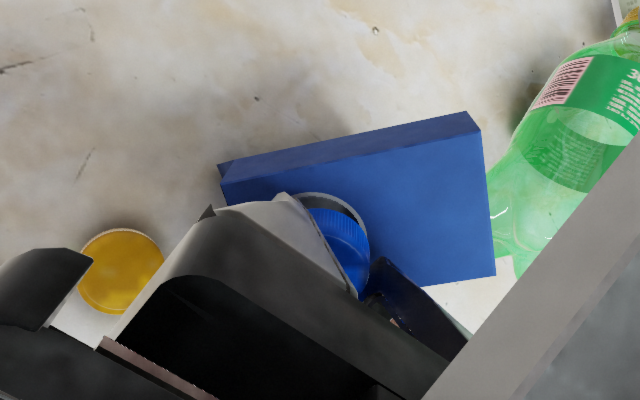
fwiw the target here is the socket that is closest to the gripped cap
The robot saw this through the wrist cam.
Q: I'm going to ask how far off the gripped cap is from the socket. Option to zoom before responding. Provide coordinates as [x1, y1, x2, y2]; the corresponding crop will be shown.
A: [240, 130, 430, 320]
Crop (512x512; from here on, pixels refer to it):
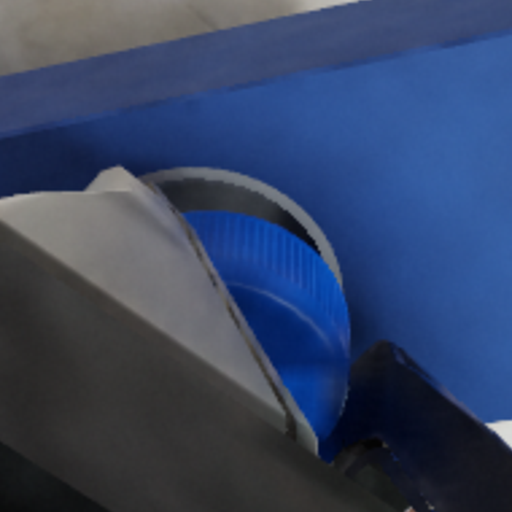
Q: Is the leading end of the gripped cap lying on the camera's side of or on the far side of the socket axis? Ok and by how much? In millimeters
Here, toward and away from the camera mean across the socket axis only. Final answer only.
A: Camera's side, 0.6 mm
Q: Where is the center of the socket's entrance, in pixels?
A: (199, 297)
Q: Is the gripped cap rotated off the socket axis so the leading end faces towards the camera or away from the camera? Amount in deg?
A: Towards, 1.3 degrees
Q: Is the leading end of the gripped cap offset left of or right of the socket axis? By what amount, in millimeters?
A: Right, 2.2 mm
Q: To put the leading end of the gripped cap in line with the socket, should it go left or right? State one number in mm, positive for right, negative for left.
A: -2.2
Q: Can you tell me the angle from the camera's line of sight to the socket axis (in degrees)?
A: 31.1 degrees
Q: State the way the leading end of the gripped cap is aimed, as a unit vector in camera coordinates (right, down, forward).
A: [0.05, -0.46, 0.89]
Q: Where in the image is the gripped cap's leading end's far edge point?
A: (197, 433)
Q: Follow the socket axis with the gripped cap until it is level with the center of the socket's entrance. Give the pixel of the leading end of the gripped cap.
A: (218, 295)
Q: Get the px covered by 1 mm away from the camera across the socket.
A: 7.4
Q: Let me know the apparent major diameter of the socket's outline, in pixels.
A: 261 px
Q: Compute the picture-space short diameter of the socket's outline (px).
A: 224 px
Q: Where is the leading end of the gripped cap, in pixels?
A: (214, 327)
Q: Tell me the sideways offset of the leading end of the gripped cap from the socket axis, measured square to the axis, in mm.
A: 2.3 mm
